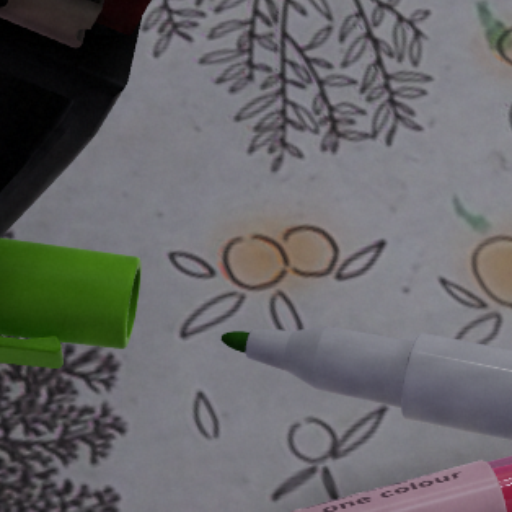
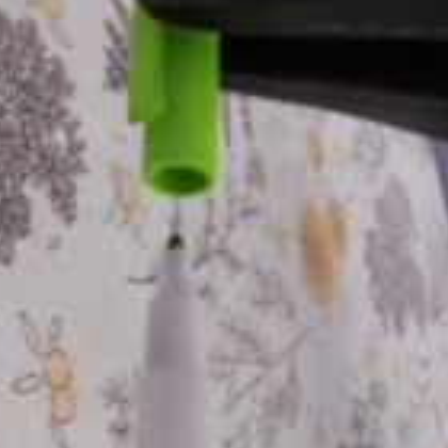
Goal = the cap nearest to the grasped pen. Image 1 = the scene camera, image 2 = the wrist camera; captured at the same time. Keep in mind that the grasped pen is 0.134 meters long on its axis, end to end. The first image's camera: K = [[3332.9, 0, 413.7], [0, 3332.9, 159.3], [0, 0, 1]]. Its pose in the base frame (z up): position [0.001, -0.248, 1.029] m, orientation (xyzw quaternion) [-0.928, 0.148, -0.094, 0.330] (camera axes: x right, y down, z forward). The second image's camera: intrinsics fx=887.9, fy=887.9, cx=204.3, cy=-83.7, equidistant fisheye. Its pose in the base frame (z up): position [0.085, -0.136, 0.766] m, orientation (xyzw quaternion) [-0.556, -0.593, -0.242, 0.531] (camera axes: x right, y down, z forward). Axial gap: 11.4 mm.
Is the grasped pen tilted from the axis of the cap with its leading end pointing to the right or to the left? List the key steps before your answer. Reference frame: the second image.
Leading end at [175, 233]
20 mm back along its center line: [176, 362]
If it were straight, that would be at [171, 375]
The difference has a component of 4.8 px to the right
At about 8.25 px/mm, that's 4.8 / 8.25 = 0.6 mm
Its rear end leans asin(0.6 / 20) = 2° that way, so its leading end points to the left
Final answer: Left

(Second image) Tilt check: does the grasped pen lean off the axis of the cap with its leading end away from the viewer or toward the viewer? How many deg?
12° away

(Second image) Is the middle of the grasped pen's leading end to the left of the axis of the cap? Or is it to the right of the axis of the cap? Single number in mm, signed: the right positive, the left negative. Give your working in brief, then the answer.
Leading end at [175, 233], cap at [178, 180]
Gap along the axis ≈ 11.4 mm
Pushed straight in, it lands at [178, 160]
Its miss has a component of 1.1 px to the left
Scale that way ≈ 6.98 px/mm
Offset = 1.1 / 6.98 = 0.2 mm
Final answer: -0.2

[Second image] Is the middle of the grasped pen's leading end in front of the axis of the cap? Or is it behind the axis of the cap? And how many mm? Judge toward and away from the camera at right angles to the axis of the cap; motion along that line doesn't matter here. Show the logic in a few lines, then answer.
The second image: leading end at [175, 233], cap at [178, 180]
The first image: leading end at [221, 337], cap at [132, 303]
Let g be the gap along the axis, d the offset away from the second image's camera, and s the offset to the right in the second image
s ≈ -0.2 mm
In the second image it looks 7.3 mm out along the axis: 0.88 g + 0.47 d = 7.3
In the first image it looks 10.9 mm out along the axis: 1.0 g + 0.08 d - 0.04 s = 10.9
Solving: g = 11.3 mm, d = -5.7 mm
Final answer: 5.7 mm in front
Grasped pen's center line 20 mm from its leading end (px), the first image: [383, 370]
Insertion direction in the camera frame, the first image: [-0.99, -0.13, 0.01]
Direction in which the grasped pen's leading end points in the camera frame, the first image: [-0.96, -0.18, 0.22]
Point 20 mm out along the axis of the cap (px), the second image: [174, 307]
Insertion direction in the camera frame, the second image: [0.01, -0.71, 0.71]
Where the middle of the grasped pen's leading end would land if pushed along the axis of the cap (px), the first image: [125, 324]

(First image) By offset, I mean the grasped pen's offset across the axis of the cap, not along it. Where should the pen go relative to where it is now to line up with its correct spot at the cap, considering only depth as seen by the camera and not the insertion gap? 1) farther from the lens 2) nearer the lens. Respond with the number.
1

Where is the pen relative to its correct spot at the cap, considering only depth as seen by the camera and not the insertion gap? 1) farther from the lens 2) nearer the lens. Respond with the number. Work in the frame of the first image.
2
